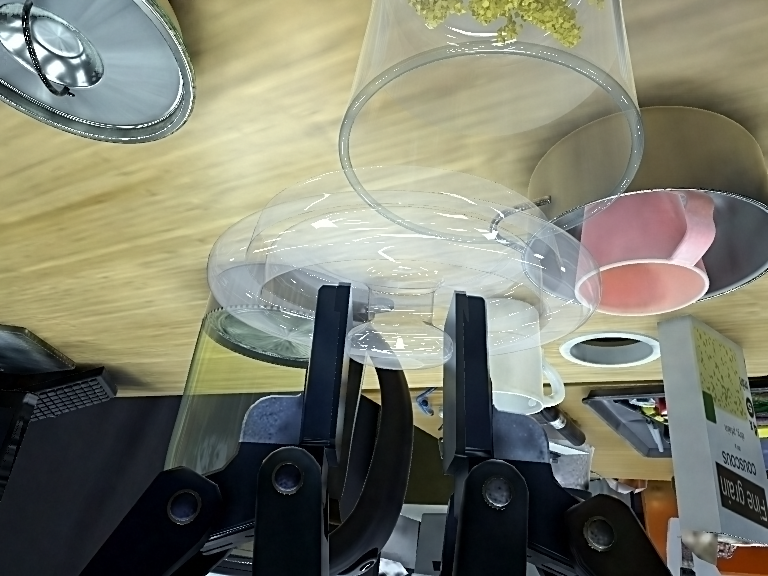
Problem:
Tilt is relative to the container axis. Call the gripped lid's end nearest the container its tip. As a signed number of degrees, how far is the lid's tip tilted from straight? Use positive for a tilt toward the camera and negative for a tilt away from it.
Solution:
+6°

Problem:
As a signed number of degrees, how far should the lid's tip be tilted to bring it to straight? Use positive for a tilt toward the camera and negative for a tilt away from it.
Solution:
-6°

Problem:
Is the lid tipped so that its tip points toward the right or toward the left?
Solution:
Its tip points toward the left.

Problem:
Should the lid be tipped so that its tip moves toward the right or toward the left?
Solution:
Its tip should move toward the right.

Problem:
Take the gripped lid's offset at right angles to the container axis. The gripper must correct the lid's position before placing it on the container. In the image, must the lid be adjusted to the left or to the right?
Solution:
To the right

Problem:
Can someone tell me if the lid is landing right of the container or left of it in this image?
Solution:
It's landing left of it.

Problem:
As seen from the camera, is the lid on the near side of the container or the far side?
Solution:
near
